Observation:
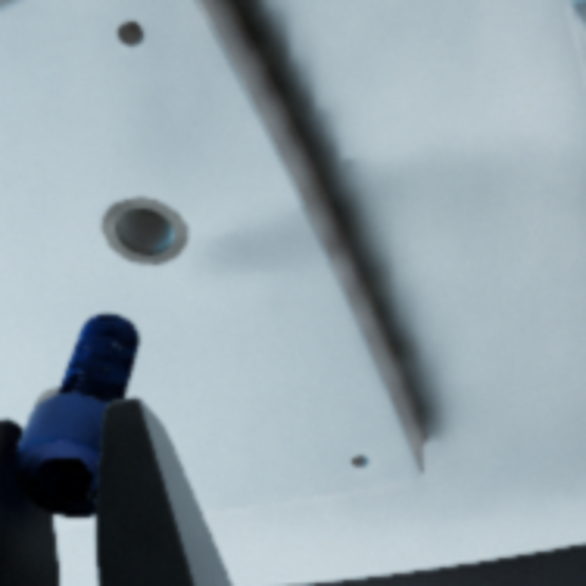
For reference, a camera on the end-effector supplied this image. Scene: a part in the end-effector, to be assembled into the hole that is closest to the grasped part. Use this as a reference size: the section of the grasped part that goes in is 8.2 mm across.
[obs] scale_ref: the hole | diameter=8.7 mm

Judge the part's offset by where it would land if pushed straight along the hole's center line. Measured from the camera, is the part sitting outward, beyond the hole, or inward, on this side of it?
Outward

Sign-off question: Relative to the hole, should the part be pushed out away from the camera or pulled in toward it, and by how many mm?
In toward the camera, 5 mm

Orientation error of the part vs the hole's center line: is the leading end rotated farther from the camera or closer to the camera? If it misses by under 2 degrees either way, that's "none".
Farther

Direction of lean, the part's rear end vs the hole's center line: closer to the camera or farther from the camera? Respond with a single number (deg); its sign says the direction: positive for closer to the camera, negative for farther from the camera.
11

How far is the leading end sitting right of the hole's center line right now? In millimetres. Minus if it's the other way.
0

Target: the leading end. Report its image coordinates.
[110, 336]

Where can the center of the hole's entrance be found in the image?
[144, 232]

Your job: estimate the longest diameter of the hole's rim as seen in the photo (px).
60 px

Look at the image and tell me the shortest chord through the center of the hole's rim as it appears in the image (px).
45 px

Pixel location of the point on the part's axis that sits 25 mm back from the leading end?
[72, 459]

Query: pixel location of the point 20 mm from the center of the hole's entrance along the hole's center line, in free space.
[116, 327]

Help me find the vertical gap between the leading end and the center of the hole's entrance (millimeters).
17 mm

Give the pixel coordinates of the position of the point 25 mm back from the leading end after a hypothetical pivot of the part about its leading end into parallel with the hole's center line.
[65, 484]

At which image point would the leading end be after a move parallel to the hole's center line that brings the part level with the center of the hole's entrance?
[134, 256]
